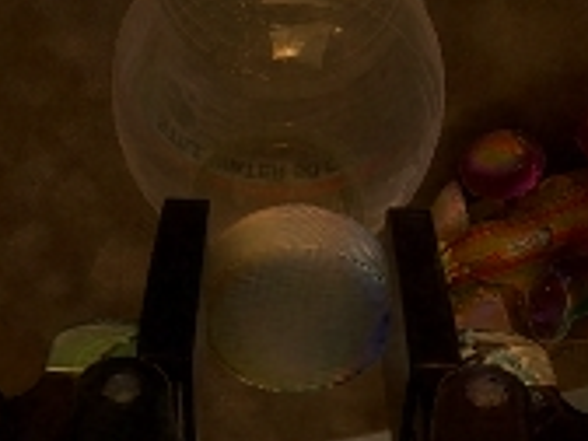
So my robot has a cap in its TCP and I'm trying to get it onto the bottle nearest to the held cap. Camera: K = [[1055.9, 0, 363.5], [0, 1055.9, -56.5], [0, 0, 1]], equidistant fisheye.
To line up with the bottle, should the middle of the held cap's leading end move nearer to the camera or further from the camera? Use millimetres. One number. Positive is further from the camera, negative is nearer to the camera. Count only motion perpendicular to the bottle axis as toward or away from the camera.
0
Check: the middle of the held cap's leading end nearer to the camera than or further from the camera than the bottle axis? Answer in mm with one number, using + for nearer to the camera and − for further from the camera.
0
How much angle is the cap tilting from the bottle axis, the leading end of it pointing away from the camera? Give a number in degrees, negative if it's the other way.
4
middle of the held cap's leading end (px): (296,282)
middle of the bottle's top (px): (276,249)
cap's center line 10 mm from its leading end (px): (297,324)
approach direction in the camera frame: [-0.06, -0.41, 0.91]
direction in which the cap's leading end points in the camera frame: [-0.07, -0.34, 0.94]
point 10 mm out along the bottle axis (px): (275,292)
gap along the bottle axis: 8 mm
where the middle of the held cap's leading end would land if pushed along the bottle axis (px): (296,249)
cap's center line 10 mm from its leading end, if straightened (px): (297,327)
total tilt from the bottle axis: 4 degrees
